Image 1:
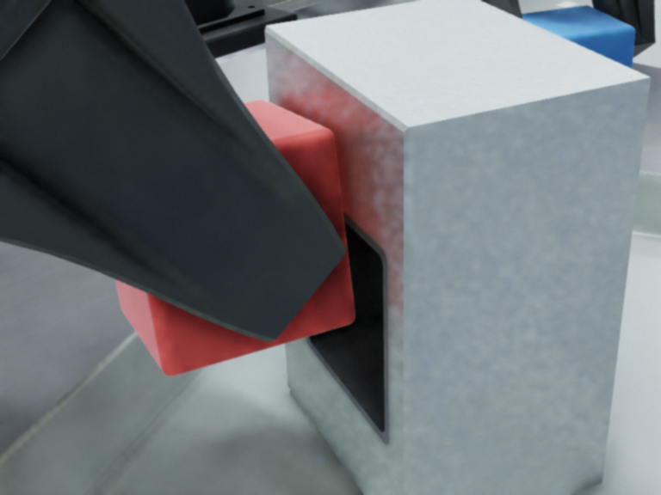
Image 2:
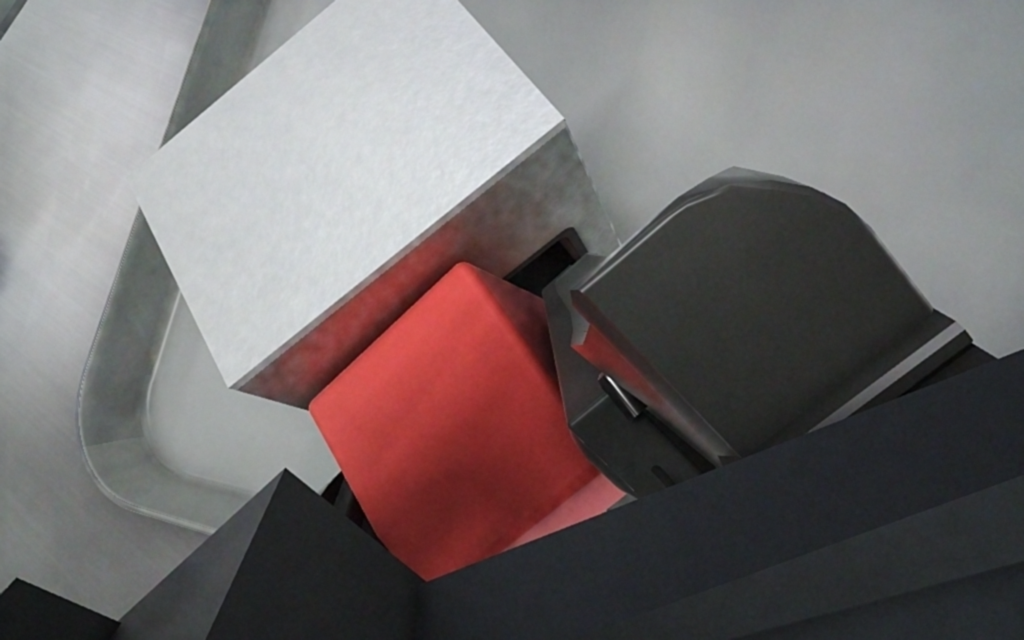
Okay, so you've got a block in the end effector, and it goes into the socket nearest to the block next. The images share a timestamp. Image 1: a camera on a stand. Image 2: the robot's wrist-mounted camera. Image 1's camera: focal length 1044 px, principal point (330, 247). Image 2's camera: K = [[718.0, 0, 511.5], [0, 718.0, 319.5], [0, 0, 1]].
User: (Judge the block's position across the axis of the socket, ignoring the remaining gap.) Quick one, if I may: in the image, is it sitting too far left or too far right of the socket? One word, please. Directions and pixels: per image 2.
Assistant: left

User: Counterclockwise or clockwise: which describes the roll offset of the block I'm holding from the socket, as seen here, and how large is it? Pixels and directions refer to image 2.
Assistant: Counterclockwise, 9°.

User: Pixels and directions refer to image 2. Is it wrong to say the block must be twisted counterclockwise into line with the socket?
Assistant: Yes

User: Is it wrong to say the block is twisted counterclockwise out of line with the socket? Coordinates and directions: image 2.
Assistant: No

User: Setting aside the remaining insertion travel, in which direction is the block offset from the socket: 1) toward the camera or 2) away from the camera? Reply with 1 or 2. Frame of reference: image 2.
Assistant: 1

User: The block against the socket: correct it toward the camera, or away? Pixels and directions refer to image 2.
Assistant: away

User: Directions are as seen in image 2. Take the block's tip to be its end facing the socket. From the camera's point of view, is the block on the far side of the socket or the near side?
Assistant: The near side
